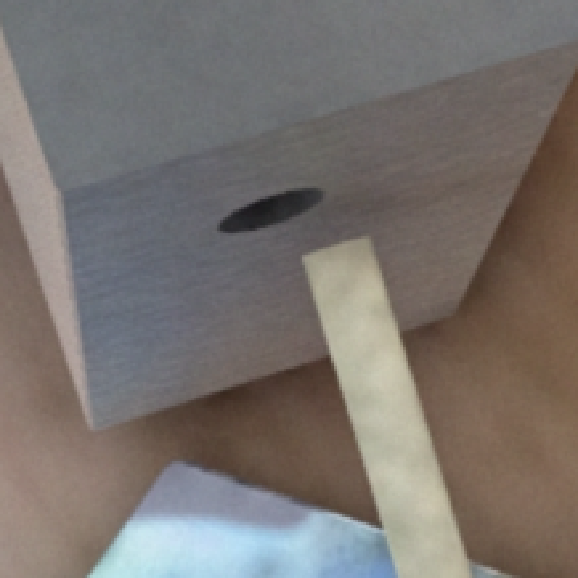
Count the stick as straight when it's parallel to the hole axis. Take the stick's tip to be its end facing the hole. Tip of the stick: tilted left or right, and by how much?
Right by 3°

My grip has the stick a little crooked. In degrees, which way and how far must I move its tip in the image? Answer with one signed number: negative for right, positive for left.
3°

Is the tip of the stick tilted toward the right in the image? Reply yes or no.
yes

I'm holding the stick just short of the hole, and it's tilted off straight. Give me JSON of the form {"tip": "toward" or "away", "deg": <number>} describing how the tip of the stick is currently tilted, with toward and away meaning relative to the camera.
{"tip": "toward", "deg": 10}

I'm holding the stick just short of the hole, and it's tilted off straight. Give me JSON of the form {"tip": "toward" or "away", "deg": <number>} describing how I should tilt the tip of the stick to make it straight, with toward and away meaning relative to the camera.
{"tip": "away", "deg": 10}

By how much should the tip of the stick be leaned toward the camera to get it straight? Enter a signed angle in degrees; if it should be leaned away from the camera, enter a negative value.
-10°

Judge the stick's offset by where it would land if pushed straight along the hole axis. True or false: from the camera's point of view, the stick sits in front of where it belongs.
False

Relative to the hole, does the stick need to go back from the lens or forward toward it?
Forward toward the lens, 5.3 mm.

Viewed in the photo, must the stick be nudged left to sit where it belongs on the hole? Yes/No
Yes

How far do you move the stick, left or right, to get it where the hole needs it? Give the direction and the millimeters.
3.2 mm left

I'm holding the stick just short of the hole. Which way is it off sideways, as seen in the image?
Right.
